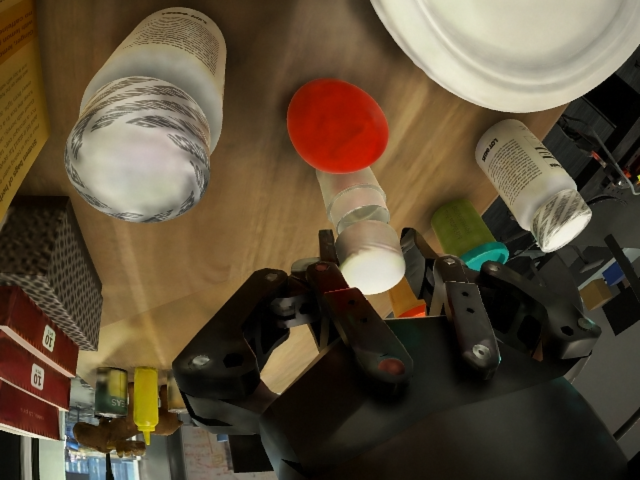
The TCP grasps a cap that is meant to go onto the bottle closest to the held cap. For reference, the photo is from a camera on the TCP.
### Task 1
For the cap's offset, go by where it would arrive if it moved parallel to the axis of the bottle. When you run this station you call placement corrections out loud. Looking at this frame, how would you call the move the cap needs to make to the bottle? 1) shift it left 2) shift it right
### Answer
2

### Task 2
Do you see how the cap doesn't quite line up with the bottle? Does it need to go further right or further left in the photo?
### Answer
It needs to go further right.

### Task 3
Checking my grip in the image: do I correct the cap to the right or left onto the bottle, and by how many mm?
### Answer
Right, 2 mm

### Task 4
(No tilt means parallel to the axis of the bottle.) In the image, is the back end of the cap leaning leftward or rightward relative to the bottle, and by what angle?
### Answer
Leftward, 5°

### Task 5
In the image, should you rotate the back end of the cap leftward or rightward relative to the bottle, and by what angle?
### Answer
Rightward, 5°

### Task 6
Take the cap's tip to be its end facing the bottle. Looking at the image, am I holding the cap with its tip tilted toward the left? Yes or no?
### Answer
No

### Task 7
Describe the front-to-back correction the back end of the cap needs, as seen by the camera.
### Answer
Leaning away from the camera

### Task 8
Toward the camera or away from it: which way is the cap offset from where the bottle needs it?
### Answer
Away

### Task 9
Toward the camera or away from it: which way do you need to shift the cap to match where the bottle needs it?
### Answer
Toward

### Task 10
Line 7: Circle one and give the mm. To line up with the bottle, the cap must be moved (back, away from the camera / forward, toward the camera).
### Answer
Forward, toward the camera, 3 mm
